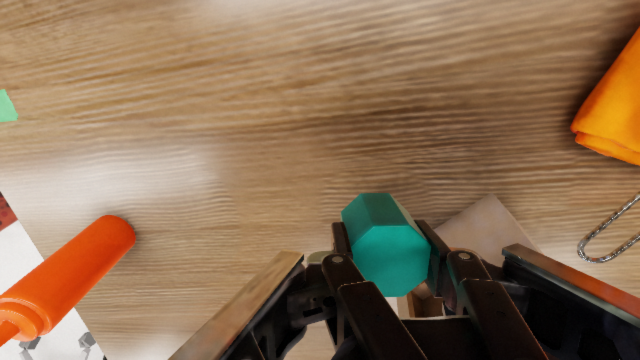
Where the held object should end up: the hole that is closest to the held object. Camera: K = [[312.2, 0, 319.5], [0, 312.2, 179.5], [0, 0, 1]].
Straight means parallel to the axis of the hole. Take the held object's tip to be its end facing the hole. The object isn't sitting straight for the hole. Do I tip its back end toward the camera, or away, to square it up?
Away
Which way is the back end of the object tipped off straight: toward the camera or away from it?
The back end is tipped toward the camera.
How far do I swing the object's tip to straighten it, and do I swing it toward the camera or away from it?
2°, toward the camera
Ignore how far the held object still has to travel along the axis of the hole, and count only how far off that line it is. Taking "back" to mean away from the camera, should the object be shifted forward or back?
forward
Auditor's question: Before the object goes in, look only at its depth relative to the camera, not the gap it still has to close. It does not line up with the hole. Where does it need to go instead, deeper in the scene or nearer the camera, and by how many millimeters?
Nearer the camera, 2.4 mm
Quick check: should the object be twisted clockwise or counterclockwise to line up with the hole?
clockwise
